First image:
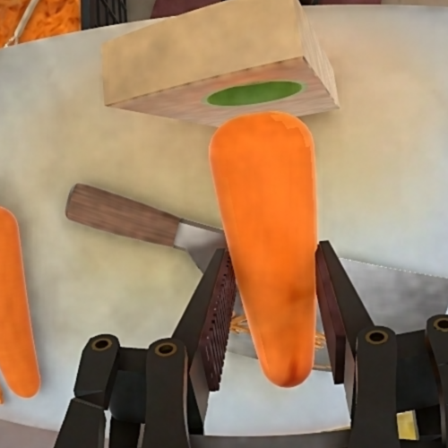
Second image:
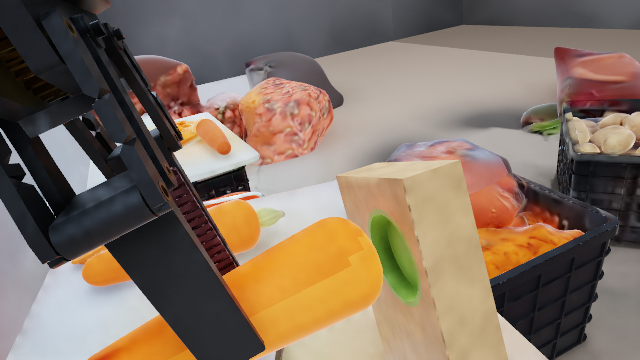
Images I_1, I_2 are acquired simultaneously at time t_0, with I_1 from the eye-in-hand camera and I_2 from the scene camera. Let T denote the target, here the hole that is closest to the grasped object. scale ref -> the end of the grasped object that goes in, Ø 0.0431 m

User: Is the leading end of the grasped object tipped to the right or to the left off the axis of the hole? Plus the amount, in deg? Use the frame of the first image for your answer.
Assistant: right, 1°
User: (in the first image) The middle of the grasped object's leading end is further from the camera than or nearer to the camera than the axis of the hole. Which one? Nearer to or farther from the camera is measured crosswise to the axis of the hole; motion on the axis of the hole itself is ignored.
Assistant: nearer
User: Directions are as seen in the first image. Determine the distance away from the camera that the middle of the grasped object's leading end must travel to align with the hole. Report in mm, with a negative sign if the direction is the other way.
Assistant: 9
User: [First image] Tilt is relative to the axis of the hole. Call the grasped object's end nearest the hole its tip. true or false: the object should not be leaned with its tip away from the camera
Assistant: false
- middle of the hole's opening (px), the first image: (254, 94)
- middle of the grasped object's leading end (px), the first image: (256, 113)
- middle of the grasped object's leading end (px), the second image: (371, 248)
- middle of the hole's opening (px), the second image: (391, 257)
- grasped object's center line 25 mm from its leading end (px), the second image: (324, 272)
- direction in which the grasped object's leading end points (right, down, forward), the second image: [0.89, -0.41, 0.19]
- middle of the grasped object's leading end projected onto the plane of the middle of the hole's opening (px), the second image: (389, 241)
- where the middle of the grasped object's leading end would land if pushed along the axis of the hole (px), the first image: (253, 90)
